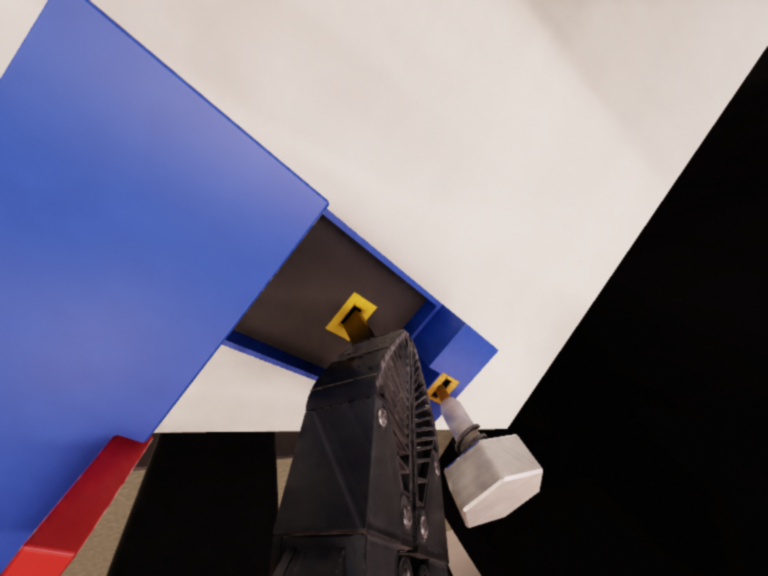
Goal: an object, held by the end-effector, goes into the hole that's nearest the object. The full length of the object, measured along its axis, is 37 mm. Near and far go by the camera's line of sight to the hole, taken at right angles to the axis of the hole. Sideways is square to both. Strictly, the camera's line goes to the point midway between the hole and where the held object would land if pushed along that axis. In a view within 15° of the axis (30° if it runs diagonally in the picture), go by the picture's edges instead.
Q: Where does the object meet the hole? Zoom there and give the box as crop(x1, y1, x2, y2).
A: crop(300, 290, 400, 390)
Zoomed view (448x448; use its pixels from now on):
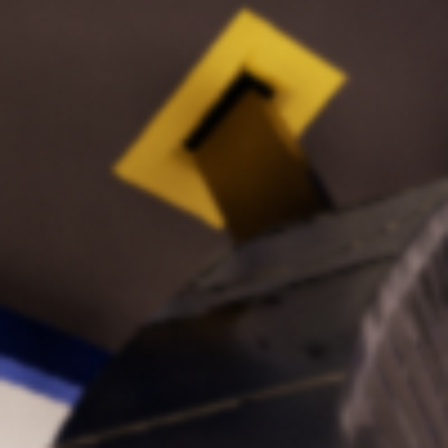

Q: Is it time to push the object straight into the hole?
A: Yes. It's lined up and straight, so slide it straight in.

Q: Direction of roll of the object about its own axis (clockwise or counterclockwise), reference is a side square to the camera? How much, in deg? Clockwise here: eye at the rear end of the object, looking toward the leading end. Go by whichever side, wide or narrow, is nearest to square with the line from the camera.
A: Counterclockwise, 24 degrees

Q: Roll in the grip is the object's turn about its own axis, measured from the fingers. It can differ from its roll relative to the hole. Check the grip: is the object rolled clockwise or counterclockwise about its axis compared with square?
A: Counterclockwise

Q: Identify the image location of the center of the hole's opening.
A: (232, 123)

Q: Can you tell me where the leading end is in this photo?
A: (233, 130)

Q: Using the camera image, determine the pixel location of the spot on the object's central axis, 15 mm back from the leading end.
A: (269, 196)

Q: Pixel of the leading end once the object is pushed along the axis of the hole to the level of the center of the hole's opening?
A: (231, 127)

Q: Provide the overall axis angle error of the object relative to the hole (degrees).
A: 1 degree
